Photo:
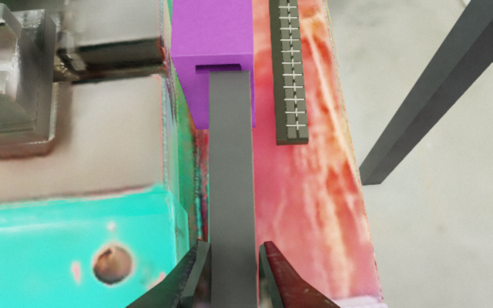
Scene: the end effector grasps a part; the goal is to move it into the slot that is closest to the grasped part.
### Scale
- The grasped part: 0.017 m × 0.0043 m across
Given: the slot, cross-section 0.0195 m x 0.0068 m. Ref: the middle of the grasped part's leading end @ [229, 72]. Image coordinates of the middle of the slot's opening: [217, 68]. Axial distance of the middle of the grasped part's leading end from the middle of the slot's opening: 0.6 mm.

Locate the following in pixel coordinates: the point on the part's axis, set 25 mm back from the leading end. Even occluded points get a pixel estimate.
[230, 126]
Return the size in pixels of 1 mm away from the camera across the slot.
1.3
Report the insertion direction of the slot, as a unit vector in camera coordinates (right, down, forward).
[-0.02, -0.94, 0.35]
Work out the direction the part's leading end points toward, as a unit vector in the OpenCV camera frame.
[-0.03, -0.93, 0.36]
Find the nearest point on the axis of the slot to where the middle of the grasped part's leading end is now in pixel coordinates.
[217, 70]
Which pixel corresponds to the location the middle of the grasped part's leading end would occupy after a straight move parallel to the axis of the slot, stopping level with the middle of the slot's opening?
[229, 70]
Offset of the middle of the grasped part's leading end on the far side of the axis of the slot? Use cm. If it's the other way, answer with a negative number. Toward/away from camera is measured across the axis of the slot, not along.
0.1
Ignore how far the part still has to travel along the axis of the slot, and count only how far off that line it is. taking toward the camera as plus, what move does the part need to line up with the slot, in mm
+1 mm
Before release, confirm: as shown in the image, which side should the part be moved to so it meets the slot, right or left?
Left
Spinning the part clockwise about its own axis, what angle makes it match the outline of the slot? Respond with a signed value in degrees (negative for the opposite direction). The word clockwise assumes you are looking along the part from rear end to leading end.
-0.9
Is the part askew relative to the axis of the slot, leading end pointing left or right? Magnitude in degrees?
0.4° left
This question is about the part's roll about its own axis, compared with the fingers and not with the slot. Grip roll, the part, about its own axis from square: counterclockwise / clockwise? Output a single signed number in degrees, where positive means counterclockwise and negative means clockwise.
2.4
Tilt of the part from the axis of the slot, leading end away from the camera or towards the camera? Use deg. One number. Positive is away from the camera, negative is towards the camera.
0.6
